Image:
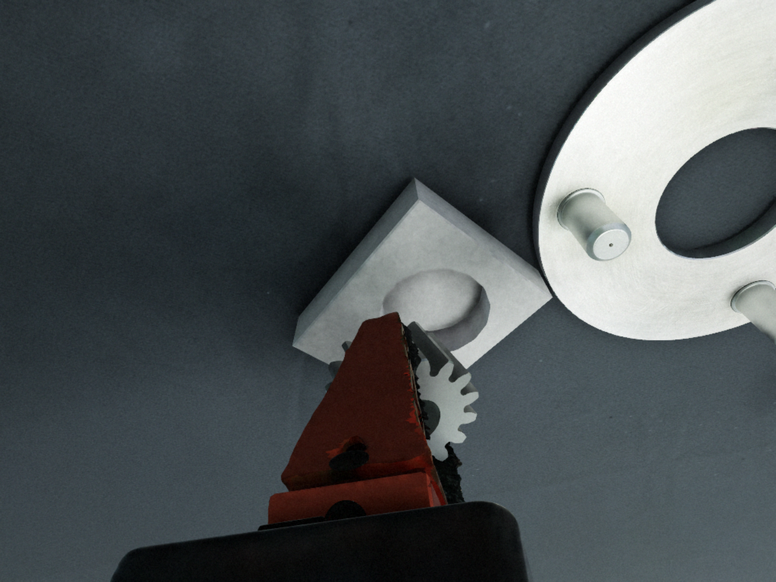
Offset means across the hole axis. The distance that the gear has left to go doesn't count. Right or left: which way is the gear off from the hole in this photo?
It's off to the left.
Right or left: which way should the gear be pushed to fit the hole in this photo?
It should be pushed to the right.
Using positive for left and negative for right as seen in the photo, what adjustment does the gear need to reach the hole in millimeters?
-20 mm
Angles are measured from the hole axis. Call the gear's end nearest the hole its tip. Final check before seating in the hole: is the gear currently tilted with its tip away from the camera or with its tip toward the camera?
It is tilted with its tip 9° away from the camera.
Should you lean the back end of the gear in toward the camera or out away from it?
away
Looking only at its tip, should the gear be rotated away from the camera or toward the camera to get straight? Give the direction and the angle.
Toward the camera, 9°
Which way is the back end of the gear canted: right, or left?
It's canted right.
